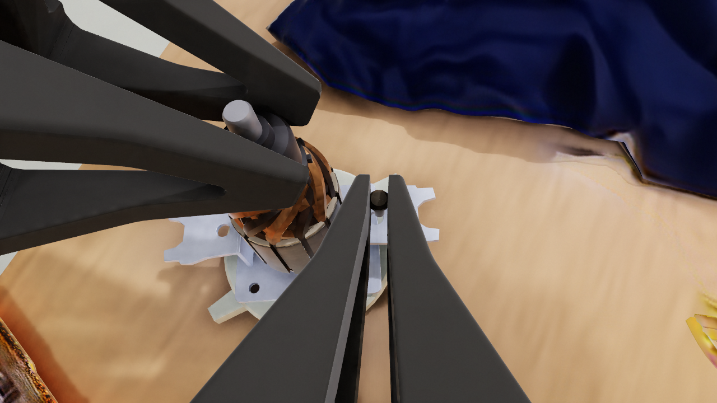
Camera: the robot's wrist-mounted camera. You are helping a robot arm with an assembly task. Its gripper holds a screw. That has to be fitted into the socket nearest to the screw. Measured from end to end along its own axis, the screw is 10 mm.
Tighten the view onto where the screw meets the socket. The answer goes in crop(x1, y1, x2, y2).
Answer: crop(320, 160, 420, 260)
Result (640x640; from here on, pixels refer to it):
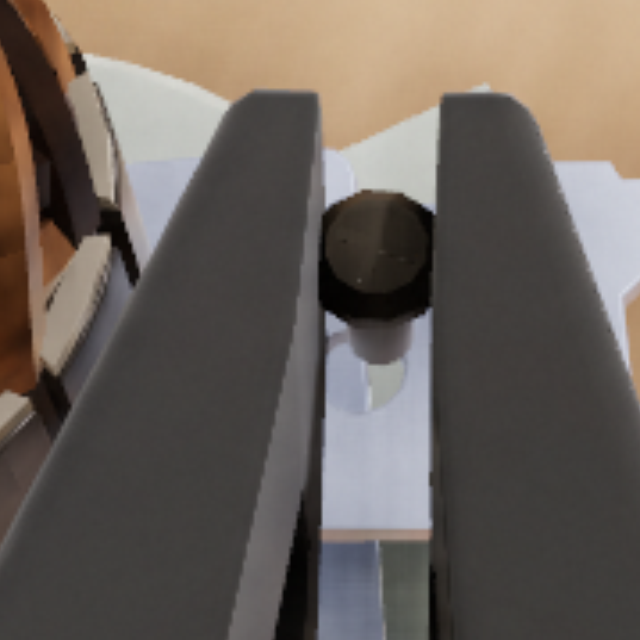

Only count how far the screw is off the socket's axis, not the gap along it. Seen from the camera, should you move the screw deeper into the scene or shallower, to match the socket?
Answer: Deeper

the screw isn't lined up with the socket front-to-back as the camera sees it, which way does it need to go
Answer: back, away from the camera

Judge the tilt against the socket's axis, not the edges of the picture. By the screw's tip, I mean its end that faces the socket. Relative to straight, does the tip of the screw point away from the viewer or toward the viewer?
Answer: away

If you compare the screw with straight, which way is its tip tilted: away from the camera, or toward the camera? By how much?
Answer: Away from the camera, 4 degrees
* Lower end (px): (380, 338)
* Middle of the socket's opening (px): (358, 368)
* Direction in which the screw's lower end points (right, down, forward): [0.06, 0.38, 0.92]
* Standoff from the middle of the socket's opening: 12.8 mm
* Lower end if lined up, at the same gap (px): (333, 245)
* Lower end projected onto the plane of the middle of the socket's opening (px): (402, 456)
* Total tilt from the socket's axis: 5°
